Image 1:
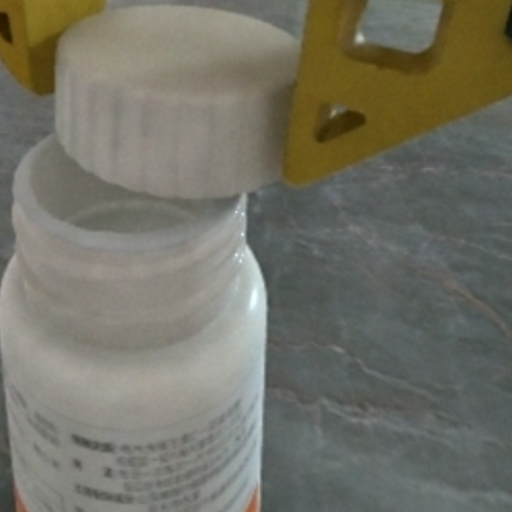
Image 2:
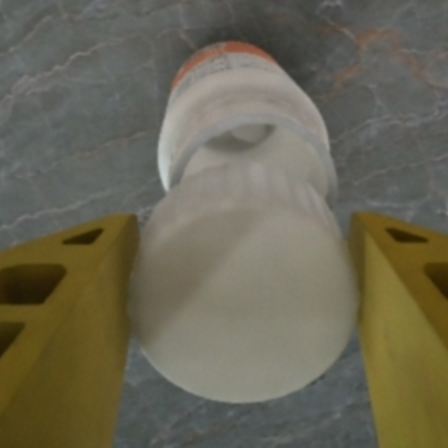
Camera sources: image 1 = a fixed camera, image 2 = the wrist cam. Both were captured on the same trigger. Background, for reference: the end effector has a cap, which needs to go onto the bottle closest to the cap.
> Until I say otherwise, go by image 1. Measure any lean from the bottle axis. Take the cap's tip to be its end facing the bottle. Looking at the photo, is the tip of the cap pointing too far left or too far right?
It's pointing too far left.

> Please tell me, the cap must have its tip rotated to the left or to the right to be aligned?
To the right.

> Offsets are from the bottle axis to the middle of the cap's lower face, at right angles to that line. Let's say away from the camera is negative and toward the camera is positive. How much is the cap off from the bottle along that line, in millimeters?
-9.3 mm

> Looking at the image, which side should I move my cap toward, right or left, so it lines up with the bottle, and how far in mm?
Left, 8.2 mm

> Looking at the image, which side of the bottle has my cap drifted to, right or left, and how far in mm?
Right, 8.2 mm
